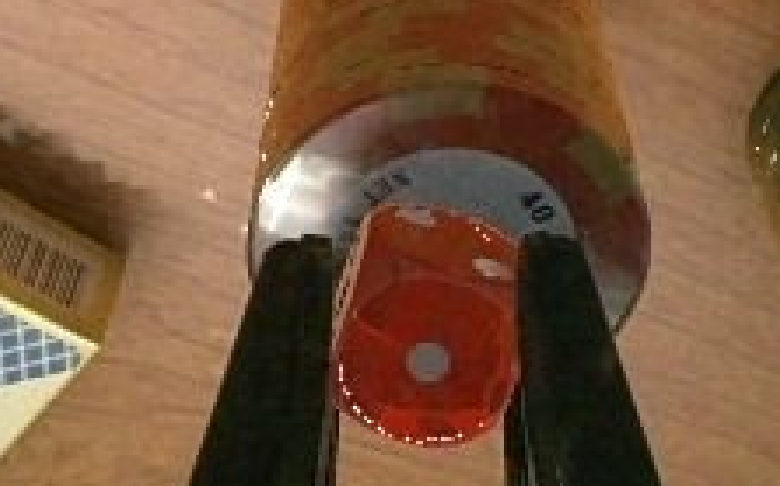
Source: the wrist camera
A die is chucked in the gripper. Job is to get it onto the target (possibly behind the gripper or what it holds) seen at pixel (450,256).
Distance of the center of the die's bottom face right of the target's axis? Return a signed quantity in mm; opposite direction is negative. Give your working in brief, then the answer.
Leading end at (425, 284), target at (450, 256)
Gap along the axis ≈ 4.0 mm
Pushed straight on, it lands at (424, 258)
Its miss has a component of 25.5 px left
Scale that way ≈ 10.22 px/mm
Offset = 25.5 / 10.22 = 2.5 mm
=> -2.5
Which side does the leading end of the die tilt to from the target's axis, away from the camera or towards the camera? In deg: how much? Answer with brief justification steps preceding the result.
If it were straight, the die would be seen about 39° from end-on
It's seen about 24° from end-on
Its back end leans 39 - 24 = 15° towards the camera, so its leading end points away from the camera
=> 15° away
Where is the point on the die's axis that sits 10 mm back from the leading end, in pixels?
(427, 331)
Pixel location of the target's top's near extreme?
(445, 81)
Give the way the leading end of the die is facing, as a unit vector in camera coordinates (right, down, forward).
[-0.05, -0.18, 0.98]
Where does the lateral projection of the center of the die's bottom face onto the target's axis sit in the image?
(451, 282)
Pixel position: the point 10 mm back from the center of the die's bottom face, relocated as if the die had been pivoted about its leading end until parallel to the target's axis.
(426, 356)
